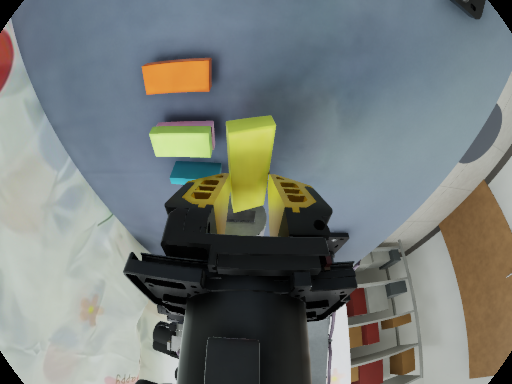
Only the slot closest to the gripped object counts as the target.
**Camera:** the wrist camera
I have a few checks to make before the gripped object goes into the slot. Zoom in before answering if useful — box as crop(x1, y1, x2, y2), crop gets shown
crop(150, 80, 330, 260)
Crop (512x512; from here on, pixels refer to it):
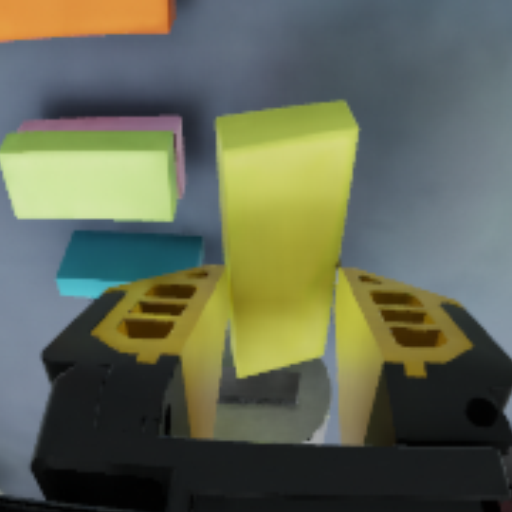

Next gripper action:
Swing the gripped object's back end 4.1 degrees away from the camera, pivoting on its leading end. Twist it 18.8 degrees clockwise, as seen from its back end. Shift the gripped object 8.0 mm left. Then slide it straight in.

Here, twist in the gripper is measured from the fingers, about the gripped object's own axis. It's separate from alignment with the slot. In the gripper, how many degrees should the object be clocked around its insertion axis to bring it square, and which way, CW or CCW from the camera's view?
18.0° CW

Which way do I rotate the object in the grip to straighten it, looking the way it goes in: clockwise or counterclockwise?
clockwise

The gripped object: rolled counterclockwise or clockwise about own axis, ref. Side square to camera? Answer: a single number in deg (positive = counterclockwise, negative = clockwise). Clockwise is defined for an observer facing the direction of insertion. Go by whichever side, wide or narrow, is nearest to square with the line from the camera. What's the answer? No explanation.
18.0
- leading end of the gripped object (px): x=277, y=353
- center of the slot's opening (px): x=253, y=387
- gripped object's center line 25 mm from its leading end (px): x=279, y=309
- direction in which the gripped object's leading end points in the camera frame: [-0.06, 0.57, 0.82]
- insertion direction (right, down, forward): [-0.07, 0.63, 0.78]
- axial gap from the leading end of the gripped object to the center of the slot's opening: 21.7 mm
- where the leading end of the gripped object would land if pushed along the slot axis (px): x=275, y=387
